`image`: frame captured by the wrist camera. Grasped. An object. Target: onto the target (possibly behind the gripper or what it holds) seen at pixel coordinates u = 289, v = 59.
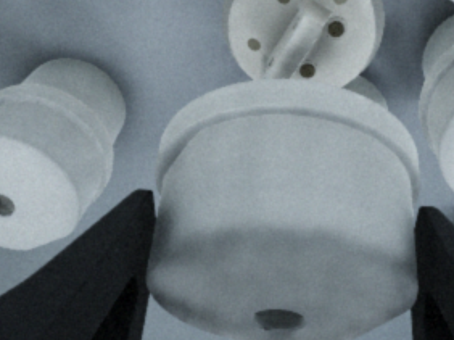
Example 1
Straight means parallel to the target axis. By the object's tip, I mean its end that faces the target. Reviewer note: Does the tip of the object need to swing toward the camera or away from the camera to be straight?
The tip needs to swing 18° away from the camera.

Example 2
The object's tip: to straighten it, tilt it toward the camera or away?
Away, by 18°.

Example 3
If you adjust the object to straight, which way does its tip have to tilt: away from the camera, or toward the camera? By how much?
Away from the camera, 18 degrees

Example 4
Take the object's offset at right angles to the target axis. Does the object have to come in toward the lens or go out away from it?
in

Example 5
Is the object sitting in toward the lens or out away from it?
out

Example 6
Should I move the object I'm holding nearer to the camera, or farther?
I should move it nearer.

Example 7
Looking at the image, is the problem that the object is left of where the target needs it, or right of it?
It's right of it.

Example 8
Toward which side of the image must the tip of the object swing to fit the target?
Right

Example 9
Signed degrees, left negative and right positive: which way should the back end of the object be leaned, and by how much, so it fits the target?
-3°
